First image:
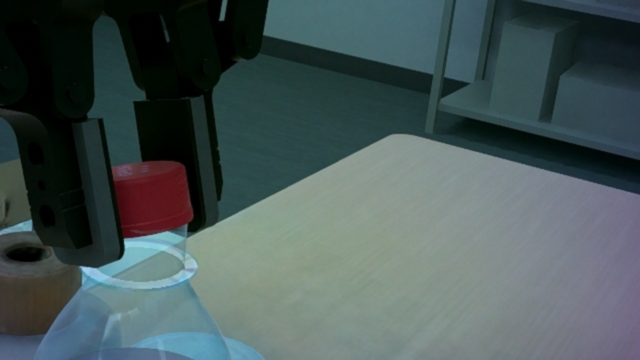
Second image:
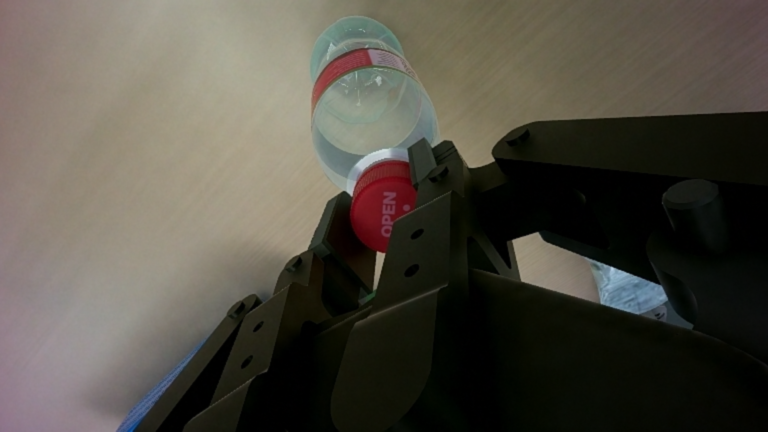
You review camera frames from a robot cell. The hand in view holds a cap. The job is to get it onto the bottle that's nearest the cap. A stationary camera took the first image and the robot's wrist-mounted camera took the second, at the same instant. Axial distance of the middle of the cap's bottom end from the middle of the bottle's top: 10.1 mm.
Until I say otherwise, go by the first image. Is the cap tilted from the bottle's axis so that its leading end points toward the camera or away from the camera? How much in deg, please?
Toward, 11°
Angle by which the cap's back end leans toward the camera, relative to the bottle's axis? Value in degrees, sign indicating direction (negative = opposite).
-11
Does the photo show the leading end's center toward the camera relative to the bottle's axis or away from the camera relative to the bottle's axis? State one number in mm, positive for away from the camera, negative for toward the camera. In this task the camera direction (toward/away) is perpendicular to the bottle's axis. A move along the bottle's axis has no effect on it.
2
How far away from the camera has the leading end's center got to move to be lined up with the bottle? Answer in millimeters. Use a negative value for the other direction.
-2
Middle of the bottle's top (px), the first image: (139, 260)
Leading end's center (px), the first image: (140, 224)
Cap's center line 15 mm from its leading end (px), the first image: (132, 170)
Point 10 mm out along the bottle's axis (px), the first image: (140, 227)
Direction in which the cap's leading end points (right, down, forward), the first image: [0.11, 0.97, 0.20]
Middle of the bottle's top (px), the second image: (389, 186)
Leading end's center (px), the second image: (394, 199)
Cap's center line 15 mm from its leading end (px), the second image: (394, 219)
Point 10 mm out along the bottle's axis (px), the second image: (393, 202)
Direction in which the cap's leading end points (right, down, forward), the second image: [0.02, -0.46, 0.89]
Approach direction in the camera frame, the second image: [-0.14, -0.63, 0.76]
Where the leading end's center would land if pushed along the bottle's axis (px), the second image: (389, 182)
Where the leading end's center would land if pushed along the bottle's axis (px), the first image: (138, 258)
